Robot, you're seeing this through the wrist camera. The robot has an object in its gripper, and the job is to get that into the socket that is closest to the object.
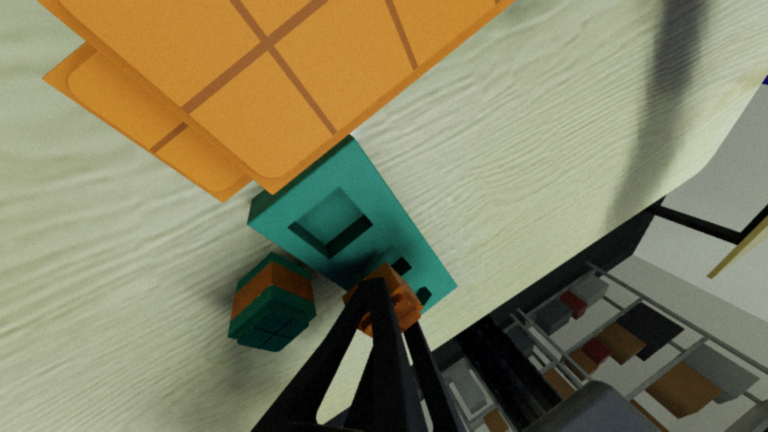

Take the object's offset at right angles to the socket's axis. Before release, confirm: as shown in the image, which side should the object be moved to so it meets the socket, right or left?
Right
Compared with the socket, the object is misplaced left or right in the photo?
Left
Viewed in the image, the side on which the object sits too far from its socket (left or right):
Left
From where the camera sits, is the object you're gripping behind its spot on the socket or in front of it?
In front
